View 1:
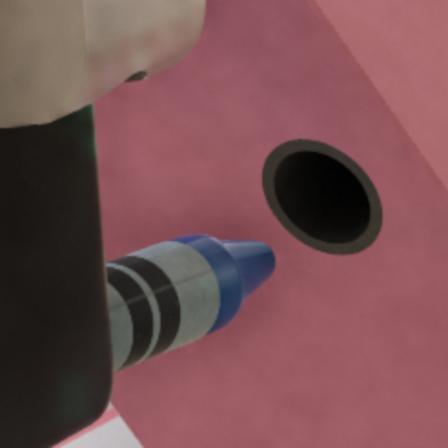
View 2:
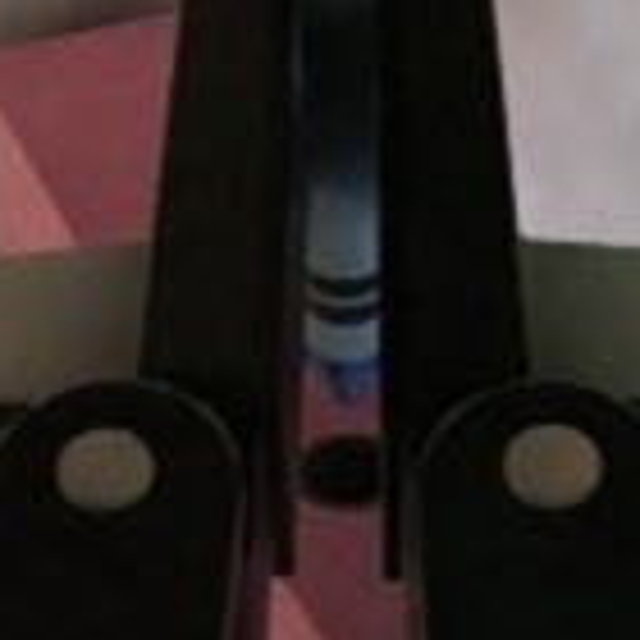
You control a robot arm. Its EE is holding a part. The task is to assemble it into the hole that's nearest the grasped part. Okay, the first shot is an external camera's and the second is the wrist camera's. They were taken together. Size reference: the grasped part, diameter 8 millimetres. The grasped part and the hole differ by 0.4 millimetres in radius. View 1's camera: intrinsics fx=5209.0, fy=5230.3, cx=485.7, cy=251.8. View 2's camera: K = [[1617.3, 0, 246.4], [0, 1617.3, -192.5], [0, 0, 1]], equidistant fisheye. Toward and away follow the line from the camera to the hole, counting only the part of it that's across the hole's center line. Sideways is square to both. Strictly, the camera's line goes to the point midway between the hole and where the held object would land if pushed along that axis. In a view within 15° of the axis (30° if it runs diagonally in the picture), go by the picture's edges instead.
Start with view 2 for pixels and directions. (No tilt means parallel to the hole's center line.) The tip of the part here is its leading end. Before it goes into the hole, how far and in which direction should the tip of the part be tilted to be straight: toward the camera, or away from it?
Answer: 21° toward the camera
